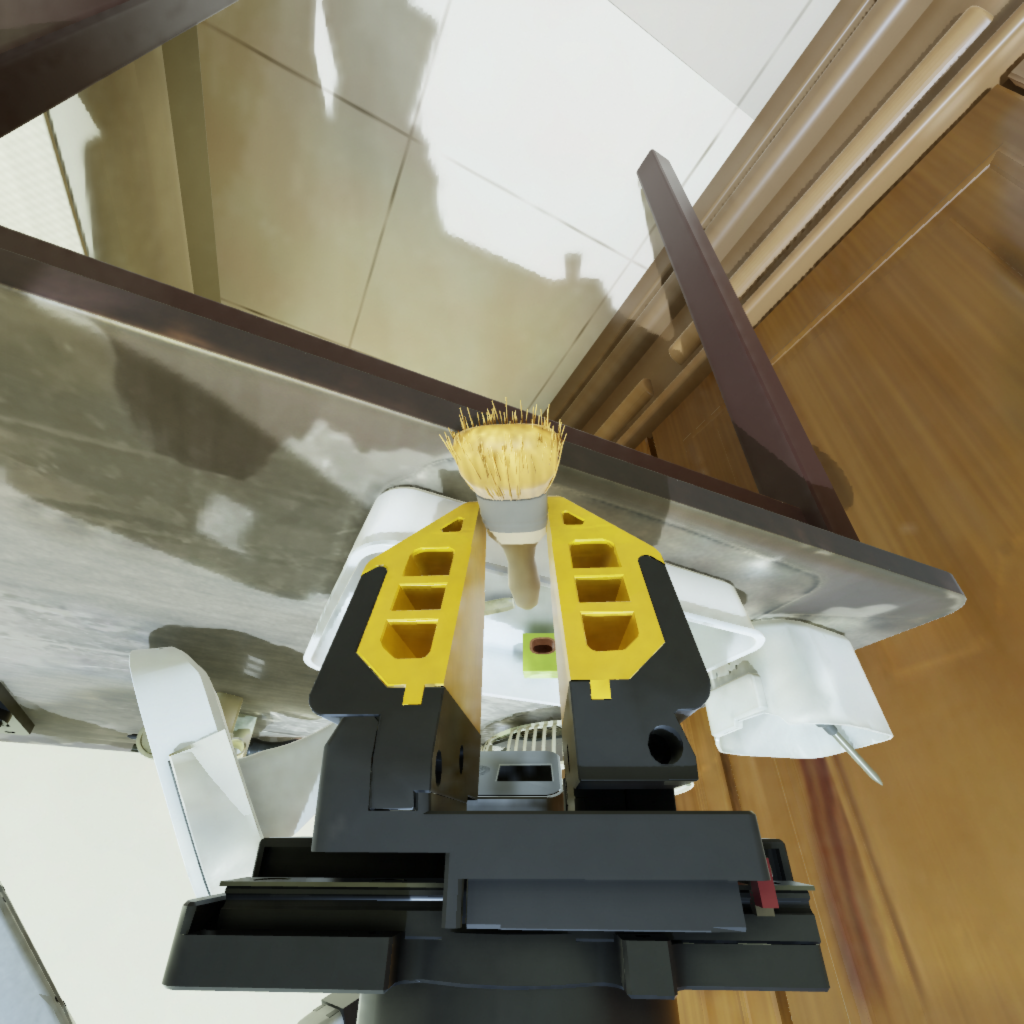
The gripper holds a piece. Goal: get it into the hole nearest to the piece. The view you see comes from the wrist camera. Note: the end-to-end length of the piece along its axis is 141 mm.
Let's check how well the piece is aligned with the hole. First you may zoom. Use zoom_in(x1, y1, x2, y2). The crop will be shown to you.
zoom_in(470, 550, 600, 680)
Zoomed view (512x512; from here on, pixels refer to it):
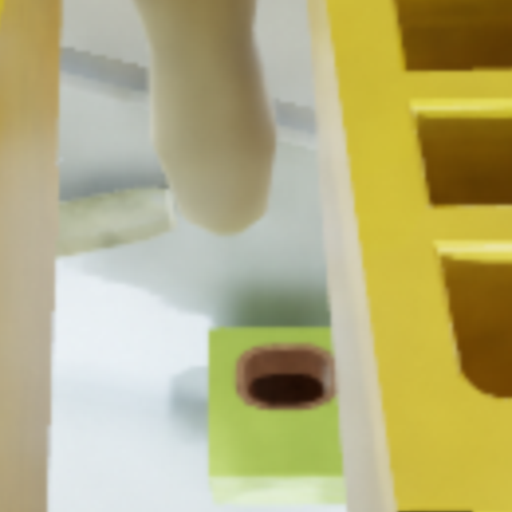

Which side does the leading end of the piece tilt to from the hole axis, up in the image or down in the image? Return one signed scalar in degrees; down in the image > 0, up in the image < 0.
1

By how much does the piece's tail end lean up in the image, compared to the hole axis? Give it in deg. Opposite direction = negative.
1

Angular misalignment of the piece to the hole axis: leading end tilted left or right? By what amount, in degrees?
right, 1°

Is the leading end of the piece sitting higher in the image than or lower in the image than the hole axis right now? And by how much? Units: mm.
lower, 5 mm

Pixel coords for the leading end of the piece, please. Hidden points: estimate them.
(225, 217)

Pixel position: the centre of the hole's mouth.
(286, 376)

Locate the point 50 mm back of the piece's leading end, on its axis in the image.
(206, 75)

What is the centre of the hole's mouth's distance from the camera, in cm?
35.7 cm

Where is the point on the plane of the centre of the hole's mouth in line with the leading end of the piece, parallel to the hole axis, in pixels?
(243, 403)
